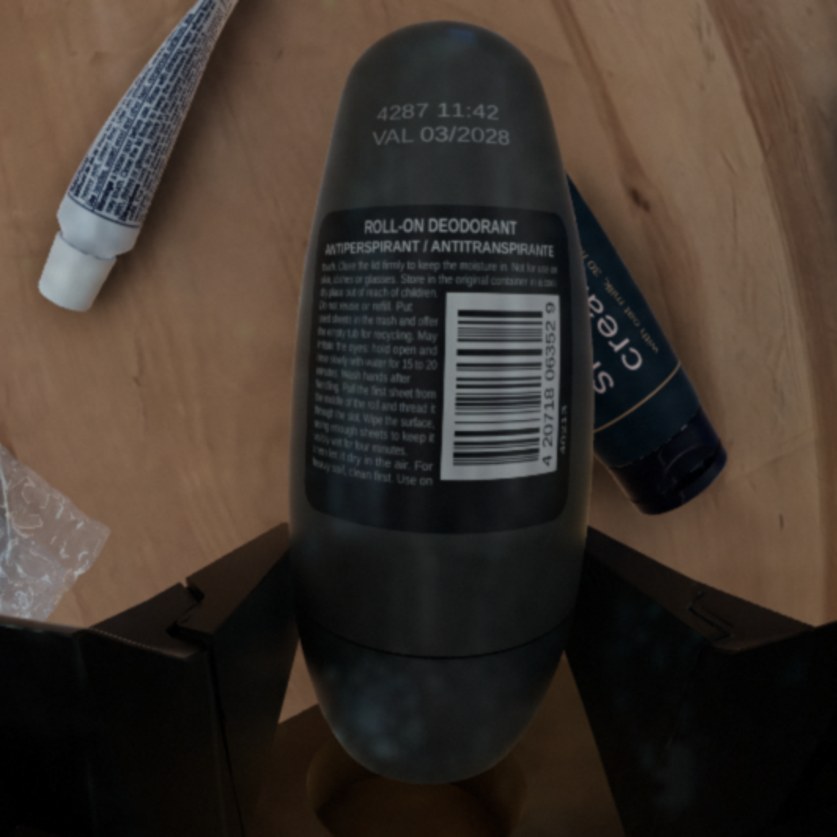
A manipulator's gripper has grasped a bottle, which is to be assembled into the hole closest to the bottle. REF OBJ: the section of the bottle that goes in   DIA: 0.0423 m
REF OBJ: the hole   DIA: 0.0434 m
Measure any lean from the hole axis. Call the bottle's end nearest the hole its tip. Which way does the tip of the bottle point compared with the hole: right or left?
Right
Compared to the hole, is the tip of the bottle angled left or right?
Right.
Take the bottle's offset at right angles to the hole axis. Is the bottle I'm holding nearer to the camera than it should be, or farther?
It's nearer than it should be.
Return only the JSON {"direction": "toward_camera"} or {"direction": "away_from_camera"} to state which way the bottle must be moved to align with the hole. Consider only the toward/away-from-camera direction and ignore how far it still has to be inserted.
{"direction": "away_from_camera"}
